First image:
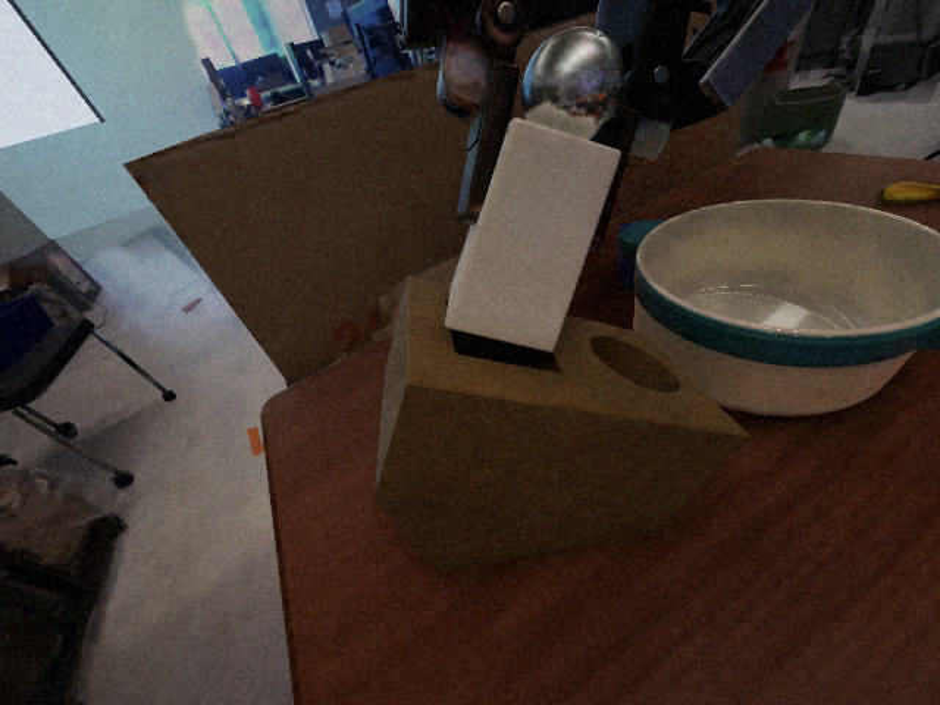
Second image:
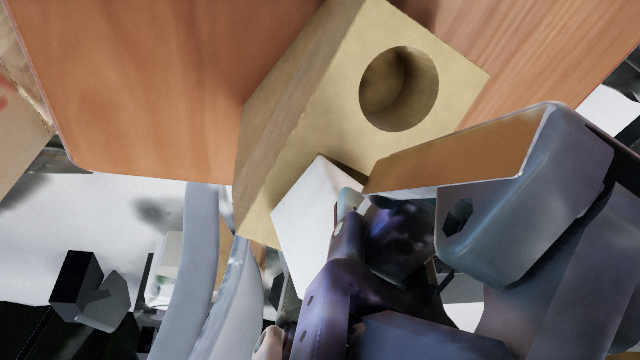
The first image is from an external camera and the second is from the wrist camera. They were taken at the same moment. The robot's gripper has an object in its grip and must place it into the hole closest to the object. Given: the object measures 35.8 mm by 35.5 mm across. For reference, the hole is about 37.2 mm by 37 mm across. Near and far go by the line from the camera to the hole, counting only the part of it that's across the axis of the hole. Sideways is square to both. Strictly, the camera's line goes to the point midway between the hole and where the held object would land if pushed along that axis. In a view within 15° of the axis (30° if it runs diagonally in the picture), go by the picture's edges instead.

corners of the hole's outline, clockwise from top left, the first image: (444, 298), (532, 318), (564, 374), (455, 353)
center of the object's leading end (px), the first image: (496, 318)
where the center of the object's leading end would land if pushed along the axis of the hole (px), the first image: (493, 326)

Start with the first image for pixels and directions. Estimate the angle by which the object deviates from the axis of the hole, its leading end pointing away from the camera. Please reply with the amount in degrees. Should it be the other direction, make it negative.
-1
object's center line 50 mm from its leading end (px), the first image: (547, 163)

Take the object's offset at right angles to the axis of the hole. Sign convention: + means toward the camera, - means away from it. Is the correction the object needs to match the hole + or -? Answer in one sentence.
The correction is +.

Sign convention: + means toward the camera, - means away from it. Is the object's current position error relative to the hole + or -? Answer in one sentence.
The error is -.
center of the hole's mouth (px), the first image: (499, 333)
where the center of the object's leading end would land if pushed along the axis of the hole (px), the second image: (322, 201)
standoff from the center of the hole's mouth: 3 mm
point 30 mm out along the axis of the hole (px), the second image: (351, 235)
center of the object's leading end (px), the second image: (323, 204)

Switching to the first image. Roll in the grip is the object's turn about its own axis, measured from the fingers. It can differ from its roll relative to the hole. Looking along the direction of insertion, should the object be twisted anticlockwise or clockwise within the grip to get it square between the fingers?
anticlockwise
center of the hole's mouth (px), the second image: (331, 201)
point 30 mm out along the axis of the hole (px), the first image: (534, 251)

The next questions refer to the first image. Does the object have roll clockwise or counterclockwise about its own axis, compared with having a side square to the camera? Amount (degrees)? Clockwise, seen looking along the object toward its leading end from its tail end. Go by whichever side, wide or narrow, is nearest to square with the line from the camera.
counterclockwise, 11°
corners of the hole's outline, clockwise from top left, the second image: (317, 151), (384, 183), (344, 246), (277, 220)

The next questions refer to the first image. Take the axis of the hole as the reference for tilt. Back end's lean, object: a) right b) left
b

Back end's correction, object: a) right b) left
a

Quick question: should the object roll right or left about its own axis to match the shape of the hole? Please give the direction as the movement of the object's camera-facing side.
right

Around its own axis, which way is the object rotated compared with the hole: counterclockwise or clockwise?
clockwise

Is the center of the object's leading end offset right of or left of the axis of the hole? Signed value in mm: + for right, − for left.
-3

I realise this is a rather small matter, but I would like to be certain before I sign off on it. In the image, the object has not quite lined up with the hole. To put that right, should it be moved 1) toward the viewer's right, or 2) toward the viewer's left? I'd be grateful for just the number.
1
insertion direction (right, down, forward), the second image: [-0.23, -0.39, 0.89]
